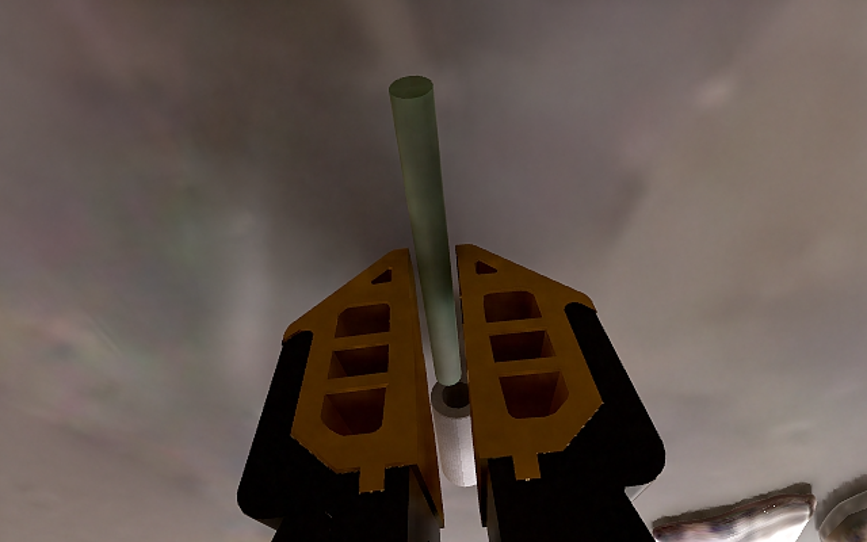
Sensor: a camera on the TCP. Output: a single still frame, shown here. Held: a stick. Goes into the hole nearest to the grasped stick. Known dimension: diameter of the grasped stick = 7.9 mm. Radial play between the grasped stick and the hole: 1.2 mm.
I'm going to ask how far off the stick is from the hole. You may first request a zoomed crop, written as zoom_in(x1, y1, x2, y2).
zoom_in(360, 290, 530, 460)
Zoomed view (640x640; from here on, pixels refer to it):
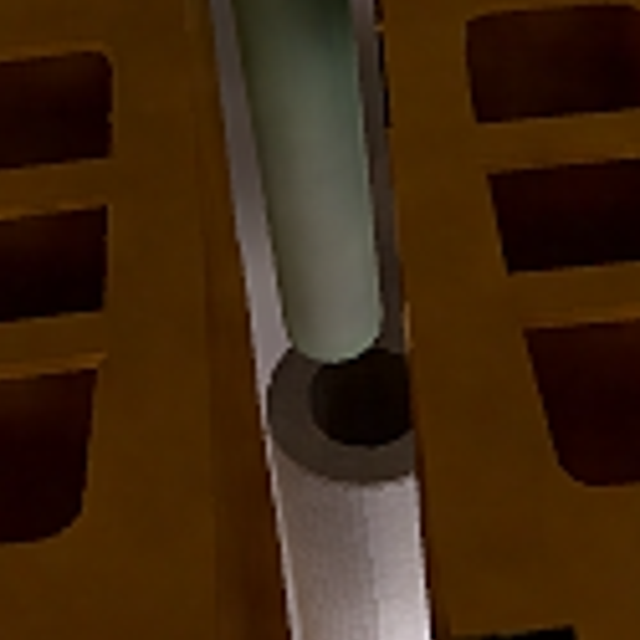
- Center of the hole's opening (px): (367, 396)
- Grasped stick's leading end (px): (332, 318)
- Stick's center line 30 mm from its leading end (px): (303, 92)
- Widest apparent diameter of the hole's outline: 122 px
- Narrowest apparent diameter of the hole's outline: 101 px
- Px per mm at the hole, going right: 11.6
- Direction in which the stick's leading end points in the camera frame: [0.09, 0.67, 0.74]
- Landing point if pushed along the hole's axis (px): (344, 416)
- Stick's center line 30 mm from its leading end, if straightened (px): (300, 60)

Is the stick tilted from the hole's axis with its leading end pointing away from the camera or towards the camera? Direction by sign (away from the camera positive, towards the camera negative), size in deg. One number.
6

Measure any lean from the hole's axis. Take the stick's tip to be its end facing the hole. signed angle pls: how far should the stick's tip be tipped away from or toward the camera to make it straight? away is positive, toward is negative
-6°

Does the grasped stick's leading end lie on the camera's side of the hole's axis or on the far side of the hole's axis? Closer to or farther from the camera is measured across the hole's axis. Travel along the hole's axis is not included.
Camera's side
